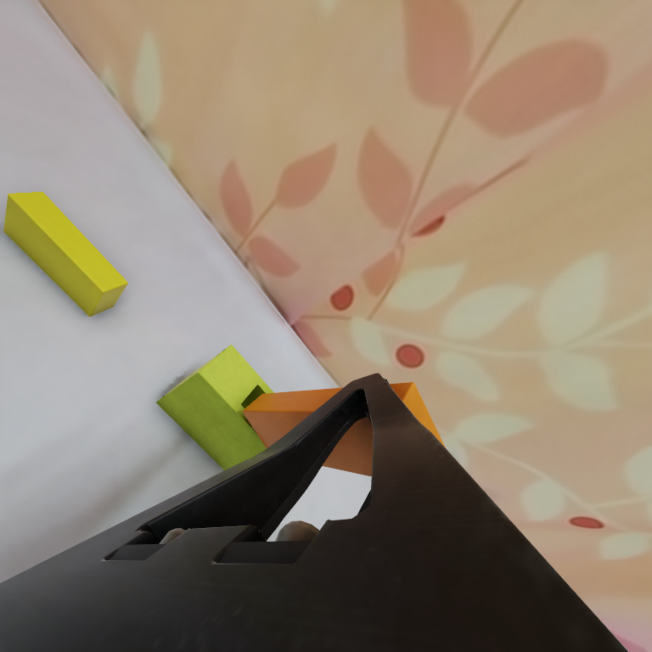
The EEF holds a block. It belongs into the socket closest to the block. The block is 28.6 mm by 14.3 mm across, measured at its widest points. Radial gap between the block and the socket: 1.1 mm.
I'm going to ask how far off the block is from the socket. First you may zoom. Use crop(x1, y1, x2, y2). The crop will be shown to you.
crop(170, 300, 420, 550)
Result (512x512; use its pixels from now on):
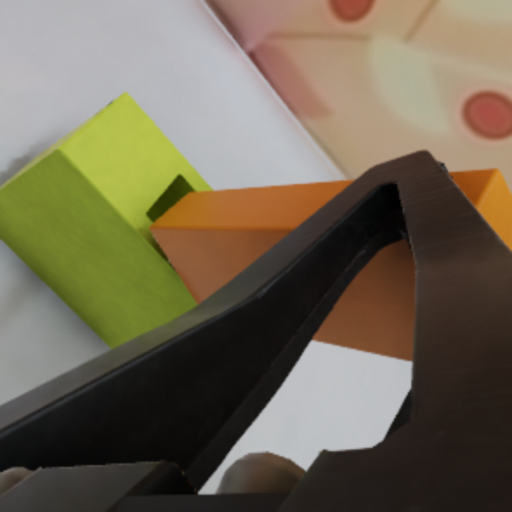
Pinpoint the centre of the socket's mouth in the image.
(199, 233)
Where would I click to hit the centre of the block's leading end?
(197, 253)
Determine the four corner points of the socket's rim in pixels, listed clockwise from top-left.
(179, 172), (248, 249), (221, 296), (144, 214)
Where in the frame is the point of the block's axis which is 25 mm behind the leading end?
(256, 257)
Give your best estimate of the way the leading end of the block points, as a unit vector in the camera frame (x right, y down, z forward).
[-0.69, 0.22, 0.69]
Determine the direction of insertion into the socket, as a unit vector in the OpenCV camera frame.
[-0.73, 0.43, 0.54]
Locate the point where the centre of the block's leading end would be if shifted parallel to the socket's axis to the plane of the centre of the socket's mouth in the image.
(186, 258)
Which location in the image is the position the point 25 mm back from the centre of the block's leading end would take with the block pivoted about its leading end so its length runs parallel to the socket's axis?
(262, 229)
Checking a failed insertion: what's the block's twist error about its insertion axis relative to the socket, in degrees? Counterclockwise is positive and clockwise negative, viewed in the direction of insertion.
-6.6°
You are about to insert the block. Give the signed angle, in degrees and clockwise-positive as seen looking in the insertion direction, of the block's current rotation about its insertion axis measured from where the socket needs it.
+6.6°
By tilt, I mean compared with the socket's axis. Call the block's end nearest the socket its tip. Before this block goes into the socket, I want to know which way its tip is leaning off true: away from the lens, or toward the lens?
Away from the lens
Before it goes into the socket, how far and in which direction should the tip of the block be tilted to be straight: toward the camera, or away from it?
8.9° toward the camera
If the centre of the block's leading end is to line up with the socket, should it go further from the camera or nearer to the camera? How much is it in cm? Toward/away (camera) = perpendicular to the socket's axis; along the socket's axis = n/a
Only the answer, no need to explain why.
further, 0.67 cm
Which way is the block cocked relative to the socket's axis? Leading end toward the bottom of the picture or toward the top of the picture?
up
